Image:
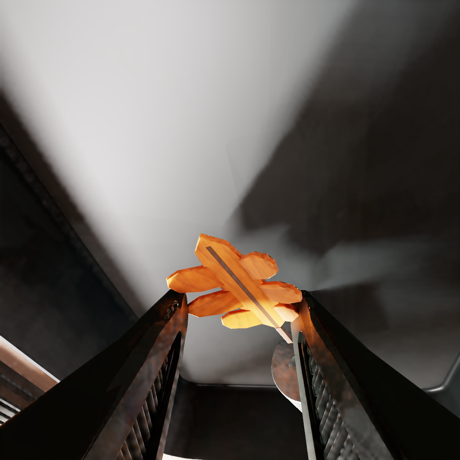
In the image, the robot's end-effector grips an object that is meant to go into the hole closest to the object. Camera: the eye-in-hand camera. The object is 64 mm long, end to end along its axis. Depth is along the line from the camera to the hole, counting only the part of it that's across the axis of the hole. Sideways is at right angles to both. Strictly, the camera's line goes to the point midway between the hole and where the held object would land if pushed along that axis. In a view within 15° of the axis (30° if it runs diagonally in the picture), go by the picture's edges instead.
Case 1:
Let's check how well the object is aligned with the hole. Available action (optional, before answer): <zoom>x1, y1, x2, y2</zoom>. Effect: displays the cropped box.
<zoom>210, 240, 390, 420</zoom>
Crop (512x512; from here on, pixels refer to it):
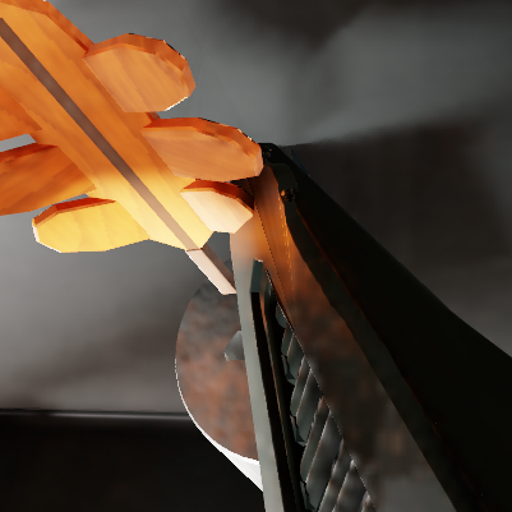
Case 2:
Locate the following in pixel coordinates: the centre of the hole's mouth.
(276, 341)
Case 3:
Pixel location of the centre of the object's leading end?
(230, 287)
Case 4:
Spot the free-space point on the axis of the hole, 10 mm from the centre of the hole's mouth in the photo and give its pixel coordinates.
(245, 304)
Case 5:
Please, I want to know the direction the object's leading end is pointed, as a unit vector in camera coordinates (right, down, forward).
[0.48, 0.64, 0.60]
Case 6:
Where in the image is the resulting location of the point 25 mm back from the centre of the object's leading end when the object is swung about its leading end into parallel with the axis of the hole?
(144, 183)
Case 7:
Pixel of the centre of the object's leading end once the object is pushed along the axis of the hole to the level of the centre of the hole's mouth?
(245, 305)
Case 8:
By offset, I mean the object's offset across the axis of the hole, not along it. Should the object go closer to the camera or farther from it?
Closer
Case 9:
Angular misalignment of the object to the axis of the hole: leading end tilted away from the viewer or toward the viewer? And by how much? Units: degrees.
Away, 6 deg
